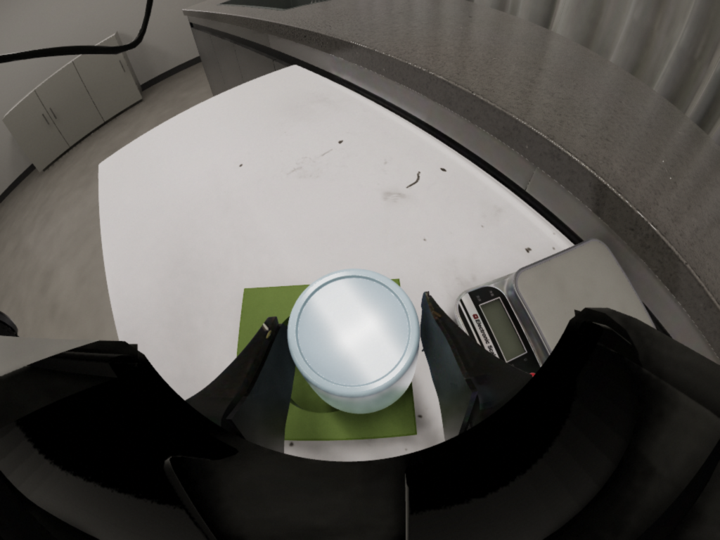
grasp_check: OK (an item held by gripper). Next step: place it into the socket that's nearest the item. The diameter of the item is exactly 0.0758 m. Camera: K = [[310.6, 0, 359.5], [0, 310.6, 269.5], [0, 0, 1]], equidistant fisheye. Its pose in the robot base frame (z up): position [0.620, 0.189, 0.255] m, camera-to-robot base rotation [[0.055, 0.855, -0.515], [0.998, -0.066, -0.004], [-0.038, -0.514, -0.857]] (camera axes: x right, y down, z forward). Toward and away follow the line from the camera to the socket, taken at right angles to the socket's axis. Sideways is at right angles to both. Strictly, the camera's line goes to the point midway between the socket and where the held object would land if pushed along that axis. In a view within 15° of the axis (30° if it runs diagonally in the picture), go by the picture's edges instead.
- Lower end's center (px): (359, 356)
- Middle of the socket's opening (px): (322, 355)
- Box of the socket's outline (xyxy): [268, 303, 379, 412]
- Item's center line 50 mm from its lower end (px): (356, 342)
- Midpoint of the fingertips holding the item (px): (352, 321)
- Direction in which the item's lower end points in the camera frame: [0.04, 0.41, 0.91]
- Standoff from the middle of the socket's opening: 13 mm
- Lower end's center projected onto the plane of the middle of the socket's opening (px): (360, 361)

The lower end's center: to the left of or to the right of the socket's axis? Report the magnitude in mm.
Right, 24 mm

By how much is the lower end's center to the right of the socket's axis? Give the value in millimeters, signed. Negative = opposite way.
24

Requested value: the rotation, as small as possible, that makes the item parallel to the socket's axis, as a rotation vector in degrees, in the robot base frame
[0, -7, 0]

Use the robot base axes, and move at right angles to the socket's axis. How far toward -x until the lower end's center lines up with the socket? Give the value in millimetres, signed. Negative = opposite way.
5

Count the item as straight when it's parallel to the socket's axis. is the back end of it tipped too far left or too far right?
left

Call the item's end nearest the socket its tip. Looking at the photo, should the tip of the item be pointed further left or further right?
It should be pointed further left.

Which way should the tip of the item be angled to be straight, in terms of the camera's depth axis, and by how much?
Toward the camera, 7°

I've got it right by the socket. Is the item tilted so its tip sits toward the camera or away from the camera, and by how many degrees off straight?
Tip away from the camera, 7°

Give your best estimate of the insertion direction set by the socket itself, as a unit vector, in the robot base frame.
[0.00, 0.00, -1.00]

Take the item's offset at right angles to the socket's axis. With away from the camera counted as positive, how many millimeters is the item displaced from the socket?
-13 mm
